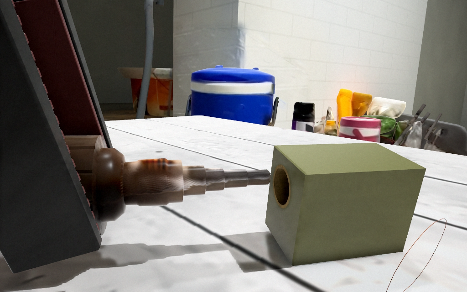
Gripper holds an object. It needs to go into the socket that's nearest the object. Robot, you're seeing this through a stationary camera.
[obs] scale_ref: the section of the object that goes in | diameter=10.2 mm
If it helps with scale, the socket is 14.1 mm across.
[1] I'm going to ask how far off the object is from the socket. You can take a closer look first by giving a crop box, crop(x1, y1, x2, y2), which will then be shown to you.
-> crop(170, 100, 320, 250)
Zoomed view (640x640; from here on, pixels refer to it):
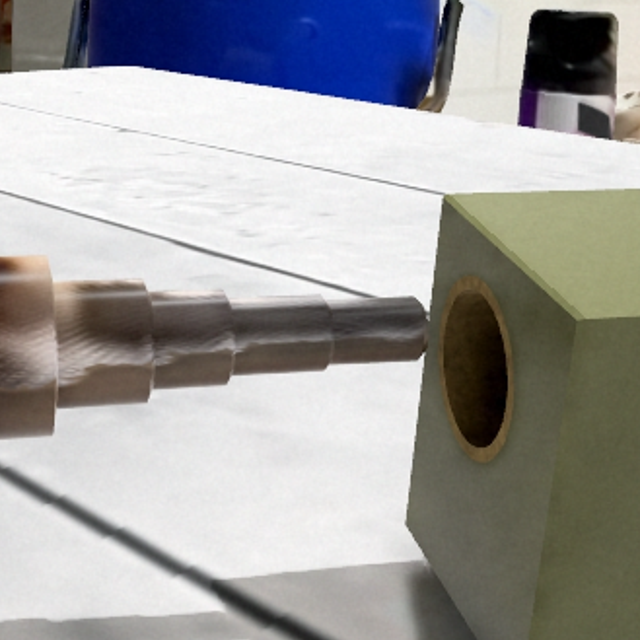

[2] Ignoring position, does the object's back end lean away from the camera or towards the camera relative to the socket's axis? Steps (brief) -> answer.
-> If it were straight, the object would be seen about 69° from end-on
It's seen about 72° from end-on
Its back end leans 72 - 69 = 3° away from the camera, so its leading end points towards the camera
Answer: Away

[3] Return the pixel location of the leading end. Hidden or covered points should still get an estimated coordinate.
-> (421, 328)

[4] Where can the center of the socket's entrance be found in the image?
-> (473, 368)

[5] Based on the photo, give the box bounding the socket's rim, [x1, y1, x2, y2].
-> [443, 289, 507, 448]

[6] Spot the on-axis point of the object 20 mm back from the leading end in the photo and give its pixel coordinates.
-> (197, 338)

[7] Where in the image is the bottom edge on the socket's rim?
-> (479, 448)

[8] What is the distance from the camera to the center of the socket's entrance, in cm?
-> 12.8 cm

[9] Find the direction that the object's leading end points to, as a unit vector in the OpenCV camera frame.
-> [0.98, -0.03, 0.21]

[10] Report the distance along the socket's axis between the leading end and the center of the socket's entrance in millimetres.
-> 4.6 mm

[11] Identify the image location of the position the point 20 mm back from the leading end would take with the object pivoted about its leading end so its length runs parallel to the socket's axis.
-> (200, 339)
